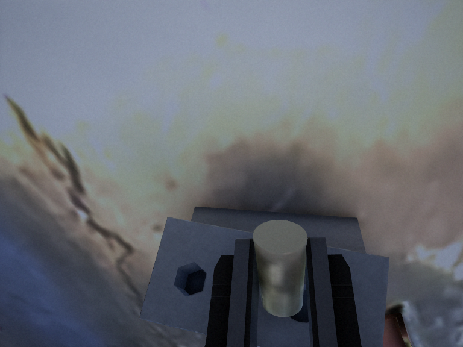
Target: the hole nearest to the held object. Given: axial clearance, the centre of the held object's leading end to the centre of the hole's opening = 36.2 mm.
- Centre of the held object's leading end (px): (281, 302)
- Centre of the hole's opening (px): (303, 303)
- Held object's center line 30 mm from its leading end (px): (280, 253)
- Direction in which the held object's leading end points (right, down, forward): [0.09, 0.77, 0.63]
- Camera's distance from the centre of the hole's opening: 20.3 cm
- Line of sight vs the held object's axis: 33°
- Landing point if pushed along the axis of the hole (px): (282, 308)
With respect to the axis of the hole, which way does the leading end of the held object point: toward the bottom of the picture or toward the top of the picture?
Down
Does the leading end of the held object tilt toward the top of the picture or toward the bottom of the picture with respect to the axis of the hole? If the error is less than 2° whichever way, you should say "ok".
Down
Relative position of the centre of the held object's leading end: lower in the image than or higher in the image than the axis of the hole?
Lower
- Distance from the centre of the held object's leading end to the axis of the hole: 10.3 mm
